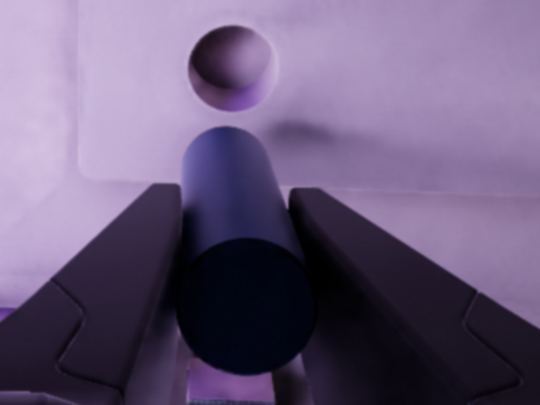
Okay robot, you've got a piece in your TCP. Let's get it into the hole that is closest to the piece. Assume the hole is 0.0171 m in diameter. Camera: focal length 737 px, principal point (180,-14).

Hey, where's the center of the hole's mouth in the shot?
(233,69)
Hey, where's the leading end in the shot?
(225,169)
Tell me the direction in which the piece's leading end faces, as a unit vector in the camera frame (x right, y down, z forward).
[0.01, -0.07, 1.00]
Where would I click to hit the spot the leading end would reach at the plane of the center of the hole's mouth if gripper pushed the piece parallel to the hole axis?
(222,138)
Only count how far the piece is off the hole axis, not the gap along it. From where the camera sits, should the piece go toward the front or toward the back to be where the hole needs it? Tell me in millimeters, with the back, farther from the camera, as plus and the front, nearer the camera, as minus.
-13.9 mm
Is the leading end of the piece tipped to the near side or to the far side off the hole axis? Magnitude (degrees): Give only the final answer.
Far side, 7 deg
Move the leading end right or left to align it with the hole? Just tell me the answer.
Right
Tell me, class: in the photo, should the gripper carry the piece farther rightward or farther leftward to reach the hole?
It should carry it farther rightward.
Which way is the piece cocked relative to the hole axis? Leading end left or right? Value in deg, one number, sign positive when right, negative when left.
-1
